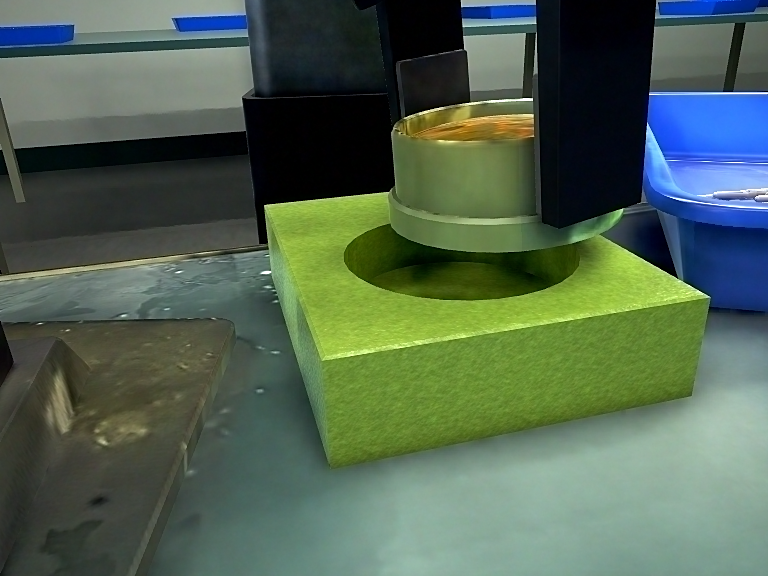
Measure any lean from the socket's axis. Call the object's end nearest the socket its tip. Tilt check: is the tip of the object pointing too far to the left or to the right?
right
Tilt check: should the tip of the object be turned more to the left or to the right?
left
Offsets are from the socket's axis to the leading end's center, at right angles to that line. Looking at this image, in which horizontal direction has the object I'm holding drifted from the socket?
To the right.
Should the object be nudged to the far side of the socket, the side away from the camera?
No
